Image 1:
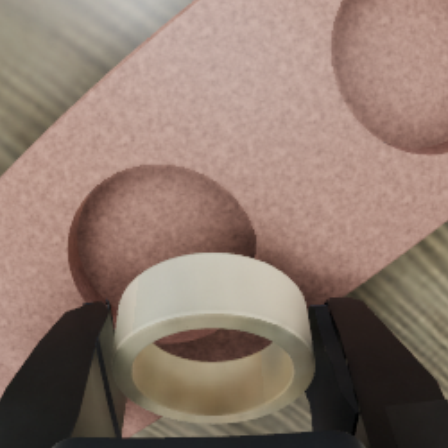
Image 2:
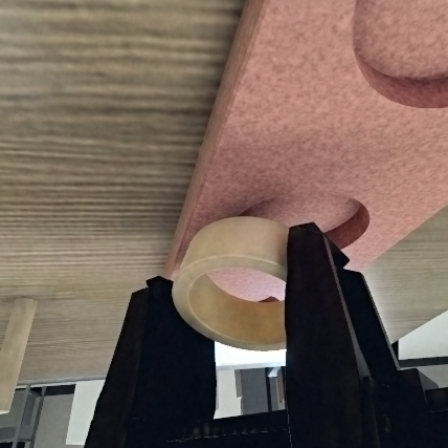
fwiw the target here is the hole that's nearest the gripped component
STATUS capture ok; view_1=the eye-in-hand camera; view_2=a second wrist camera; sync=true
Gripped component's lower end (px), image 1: (212, 318)
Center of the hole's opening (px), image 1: (161, 259)
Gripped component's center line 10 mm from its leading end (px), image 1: (213, 357)
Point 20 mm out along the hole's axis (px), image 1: (150, 298)
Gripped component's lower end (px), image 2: (255, 267)
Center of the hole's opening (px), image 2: (299, 231)
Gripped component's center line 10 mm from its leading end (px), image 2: (249, 294)
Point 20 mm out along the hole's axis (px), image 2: (308, 292)
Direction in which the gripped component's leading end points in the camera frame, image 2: [0.13, -0.62, 0.78]
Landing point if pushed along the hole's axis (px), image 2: (252, 233)
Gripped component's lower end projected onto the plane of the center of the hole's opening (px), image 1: (213, 295)
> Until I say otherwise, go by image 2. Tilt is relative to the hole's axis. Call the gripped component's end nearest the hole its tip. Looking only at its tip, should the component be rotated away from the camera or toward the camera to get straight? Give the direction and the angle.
Toward the camera, 19.8°
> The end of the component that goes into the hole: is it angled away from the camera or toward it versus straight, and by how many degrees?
Away from the camera, 19.8°
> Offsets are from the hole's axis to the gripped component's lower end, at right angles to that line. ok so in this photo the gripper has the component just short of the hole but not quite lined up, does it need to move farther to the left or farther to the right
farther to the right
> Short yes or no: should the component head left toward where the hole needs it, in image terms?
No
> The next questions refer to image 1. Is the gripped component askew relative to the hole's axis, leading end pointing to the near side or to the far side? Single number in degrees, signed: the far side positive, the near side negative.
-22.1
